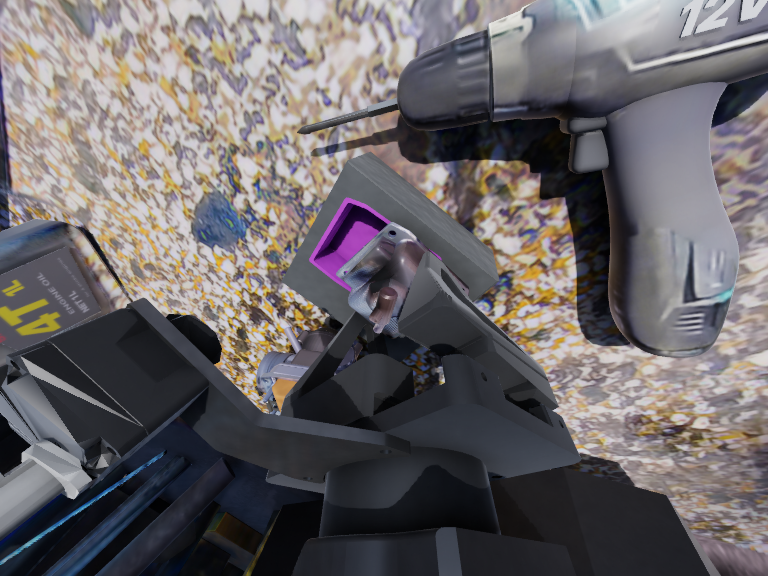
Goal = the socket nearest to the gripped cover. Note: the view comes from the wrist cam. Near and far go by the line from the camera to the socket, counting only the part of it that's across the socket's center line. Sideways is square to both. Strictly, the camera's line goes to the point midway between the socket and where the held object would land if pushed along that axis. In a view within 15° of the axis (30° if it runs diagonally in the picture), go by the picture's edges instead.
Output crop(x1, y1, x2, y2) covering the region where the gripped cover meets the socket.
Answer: crop(200, 80, 590, 470)
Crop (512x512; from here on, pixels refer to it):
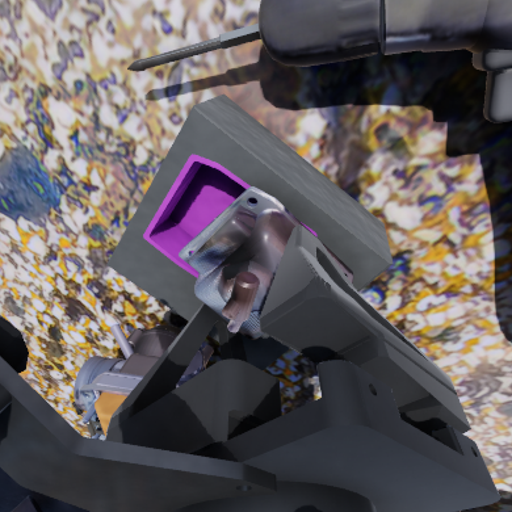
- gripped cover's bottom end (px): [265, 262]
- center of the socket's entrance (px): [225, 238]
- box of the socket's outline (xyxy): [147, 149, 314, 309]
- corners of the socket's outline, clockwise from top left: [200, 149], [314, 238], [245, 309], [147, 238]
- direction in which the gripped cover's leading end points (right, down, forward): [0.17, -0.57, 0.81]
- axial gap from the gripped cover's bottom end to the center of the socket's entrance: 9.1 mm
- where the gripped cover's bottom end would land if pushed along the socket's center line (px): [268, 253]
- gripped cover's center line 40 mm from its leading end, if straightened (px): [248, 310]
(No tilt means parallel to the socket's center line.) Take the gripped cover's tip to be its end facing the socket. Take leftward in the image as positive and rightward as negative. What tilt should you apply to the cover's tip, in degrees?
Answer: -5°
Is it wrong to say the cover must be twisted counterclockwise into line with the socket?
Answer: No
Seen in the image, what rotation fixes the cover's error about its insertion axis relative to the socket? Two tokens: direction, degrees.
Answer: anticlockwise 10
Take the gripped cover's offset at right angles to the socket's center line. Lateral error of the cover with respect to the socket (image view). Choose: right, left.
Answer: Right
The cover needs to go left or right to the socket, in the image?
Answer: Left
